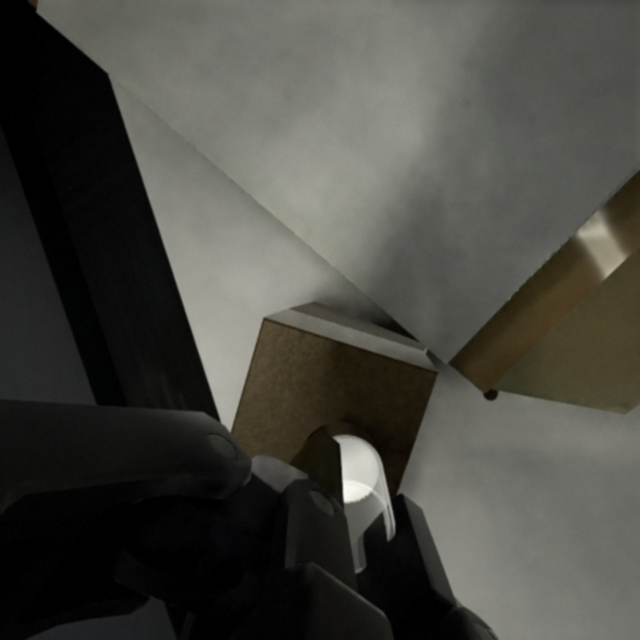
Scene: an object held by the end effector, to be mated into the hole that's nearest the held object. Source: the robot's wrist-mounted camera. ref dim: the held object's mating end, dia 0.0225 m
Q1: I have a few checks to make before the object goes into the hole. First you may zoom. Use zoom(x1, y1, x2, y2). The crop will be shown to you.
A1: zoom(240, 330, 430, 520)
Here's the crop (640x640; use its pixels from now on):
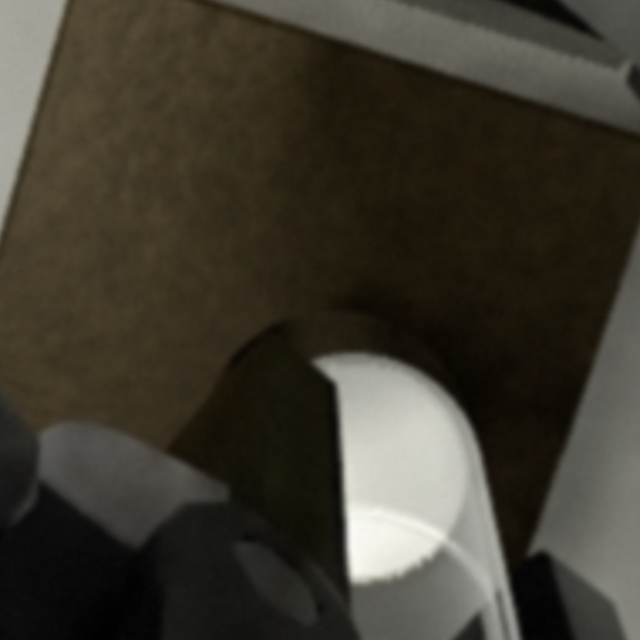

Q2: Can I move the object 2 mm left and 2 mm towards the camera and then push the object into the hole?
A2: No. That move goes the wrong way. Swing the object's tail end 3° left, pivoting on its leading end. Move the object 2 mm left and 2 mm away from the camera. Then push it straight in.
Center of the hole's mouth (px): (337,442)
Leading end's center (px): (355,470)
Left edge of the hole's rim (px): (205,418)
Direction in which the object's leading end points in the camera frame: [0.06, -0.10, 0.99]
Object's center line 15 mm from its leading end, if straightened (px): (344,550)
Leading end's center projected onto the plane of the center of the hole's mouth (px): (362,425)
